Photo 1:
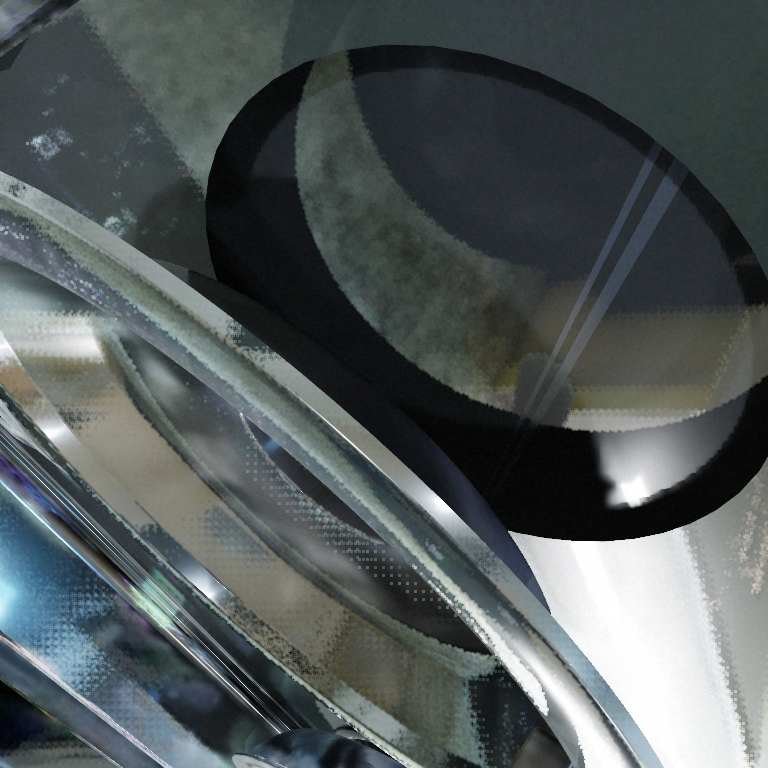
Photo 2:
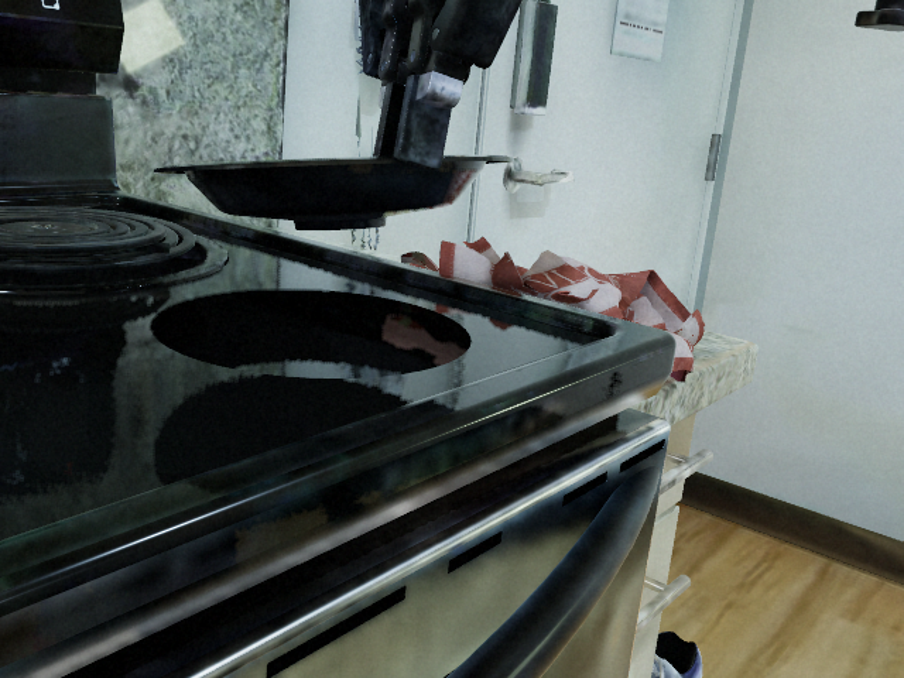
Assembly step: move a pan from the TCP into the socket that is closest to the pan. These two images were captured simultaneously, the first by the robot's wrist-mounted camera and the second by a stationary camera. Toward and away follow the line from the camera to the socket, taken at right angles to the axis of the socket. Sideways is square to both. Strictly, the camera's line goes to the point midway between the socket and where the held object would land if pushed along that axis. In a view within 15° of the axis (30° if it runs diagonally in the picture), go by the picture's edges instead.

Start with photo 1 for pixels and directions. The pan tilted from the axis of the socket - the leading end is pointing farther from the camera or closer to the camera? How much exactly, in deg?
7° closer

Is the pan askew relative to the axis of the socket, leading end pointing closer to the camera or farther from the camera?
Closer

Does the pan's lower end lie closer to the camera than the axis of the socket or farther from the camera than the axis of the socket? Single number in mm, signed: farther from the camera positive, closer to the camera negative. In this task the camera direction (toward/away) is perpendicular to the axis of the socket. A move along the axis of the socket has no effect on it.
-10.4

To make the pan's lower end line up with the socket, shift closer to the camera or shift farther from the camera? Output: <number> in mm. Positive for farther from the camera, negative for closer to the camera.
10.4

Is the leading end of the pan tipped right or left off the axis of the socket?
Right

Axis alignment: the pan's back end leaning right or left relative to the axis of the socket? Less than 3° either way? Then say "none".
Left
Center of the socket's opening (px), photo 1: [451, 349]
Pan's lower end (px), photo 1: [335, 453]
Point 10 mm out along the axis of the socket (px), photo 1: [436, 372]
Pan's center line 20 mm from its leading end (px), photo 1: [279, 517]
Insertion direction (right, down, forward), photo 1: [0.48, -0.67, 0.57]
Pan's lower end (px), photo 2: [340, 227]
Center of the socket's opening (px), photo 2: [315, 327]
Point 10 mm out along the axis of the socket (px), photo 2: [316, 310]
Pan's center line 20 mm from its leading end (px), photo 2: [338, 190]
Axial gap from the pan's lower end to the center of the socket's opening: 54.6 mm
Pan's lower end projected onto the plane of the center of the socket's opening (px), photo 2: [335, 324]
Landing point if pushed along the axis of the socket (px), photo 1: [437, 310]
